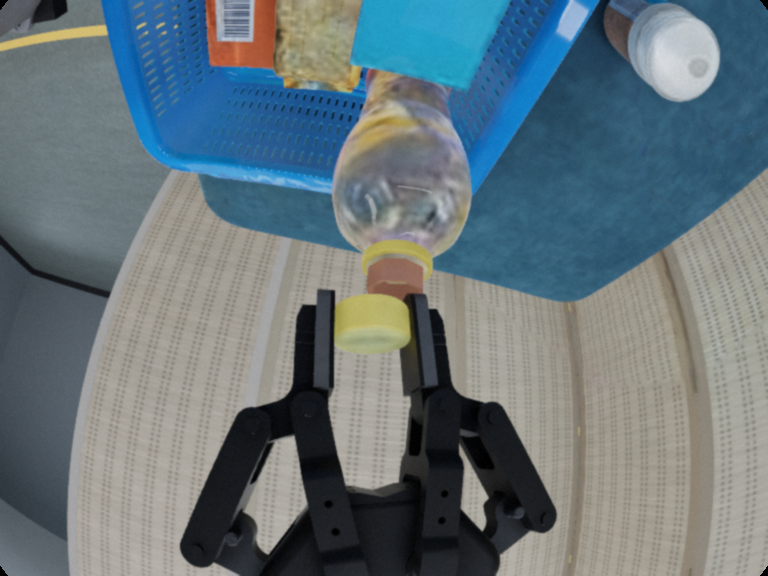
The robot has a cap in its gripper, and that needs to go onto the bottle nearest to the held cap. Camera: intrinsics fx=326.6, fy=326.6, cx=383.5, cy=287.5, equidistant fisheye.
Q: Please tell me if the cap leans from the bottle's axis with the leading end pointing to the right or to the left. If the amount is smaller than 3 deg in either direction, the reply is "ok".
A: Left
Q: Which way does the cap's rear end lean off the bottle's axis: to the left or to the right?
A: Right
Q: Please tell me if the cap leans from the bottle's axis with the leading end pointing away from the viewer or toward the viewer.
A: Away
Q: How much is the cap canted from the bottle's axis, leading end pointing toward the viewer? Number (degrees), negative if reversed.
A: -1.7
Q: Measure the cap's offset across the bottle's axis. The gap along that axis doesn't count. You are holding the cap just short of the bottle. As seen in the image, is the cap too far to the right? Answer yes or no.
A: No
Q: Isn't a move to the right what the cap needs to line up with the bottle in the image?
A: Yes
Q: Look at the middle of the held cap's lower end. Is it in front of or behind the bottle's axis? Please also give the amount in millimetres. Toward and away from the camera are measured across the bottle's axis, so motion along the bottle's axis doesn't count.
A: 2 mm in front
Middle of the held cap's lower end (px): [370, 310]
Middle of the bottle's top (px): [395, 293]
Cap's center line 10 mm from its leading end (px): [371, 334]
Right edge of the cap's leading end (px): [408, 309]
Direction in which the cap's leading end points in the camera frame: [-0.04, -0.88, 0.48]
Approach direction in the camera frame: [0.08, -0.89, 0.46]
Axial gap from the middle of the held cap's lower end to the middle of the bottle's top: 9 mm
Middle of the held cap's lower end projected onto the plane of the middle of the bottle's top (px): [372, 289]
